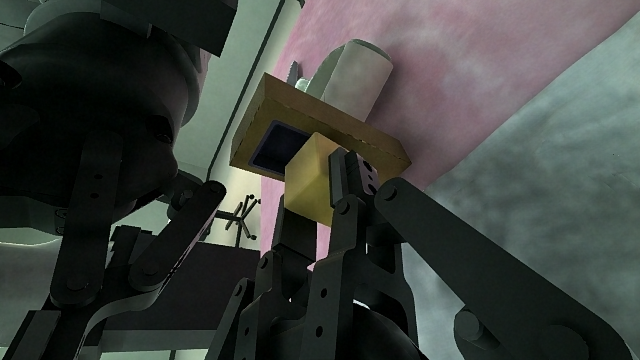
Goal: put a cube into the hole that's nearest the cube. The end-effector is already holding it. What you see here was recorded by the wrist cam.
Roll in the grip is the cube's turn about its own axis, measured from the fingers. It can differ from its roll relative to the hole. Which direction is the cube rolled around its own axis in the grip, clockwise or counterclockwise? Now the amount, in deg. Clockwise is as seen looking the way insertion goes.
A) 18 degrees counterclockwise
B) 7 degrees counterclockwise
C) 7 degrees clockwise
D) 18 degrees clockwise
B
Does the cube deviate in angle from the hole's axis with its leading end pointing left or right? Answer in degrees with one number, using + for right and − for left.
5
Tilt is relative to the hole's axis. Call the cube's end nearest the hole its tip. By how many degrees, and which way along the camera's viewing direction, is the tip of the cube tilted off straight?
4° away from the camera
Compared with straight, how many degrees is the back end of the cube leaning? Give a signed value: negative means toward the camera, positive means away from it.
-4°
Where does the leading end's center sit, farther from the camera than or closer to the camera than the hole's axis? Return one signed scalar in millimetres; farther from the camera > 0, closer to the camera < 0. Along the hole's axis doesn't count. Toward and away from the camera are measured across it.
4
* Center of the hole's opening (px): [289, 154]
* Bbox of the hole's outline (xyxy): [251, 122, 327, 179]
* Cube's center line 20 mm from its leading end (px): [323, 185]
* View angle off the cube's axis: 40 degrees
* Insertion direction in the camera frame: [-0.14, -0.73, 0.67]
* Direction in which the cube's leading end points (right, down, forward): [-0.05, -0.69, 0.72]
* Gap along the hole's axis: 6 mm
